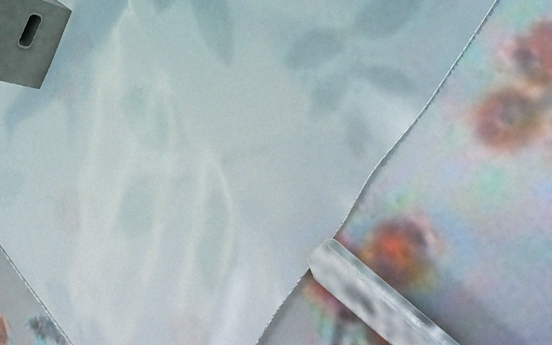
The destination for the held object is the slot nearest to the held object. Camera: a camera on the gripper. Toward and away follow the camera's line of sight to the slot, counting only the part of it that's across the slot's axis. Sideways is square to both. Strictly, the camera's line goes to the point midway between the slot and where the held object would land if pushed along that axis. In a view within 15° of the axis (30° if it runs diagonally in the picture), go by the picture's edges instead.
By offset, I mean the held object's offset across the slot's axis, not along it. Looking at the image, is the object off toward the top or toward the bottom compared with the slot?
It's off toward the top of the image.
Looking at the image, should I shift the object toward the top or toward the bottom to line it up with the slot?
Shift it toward the bottom of the image.
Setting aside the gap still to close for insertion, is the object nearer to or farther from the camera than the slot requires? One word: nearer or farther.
farther
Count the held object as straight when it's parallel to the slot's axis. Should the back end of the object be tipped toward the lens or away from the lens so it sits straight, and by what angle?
Toward the lens, 5°
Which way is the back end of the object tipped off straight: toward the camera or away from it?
The back end is tipped away from the camera.
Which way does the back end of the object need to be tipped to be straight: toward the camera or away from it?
The back end needs to be tipped toward the camera.
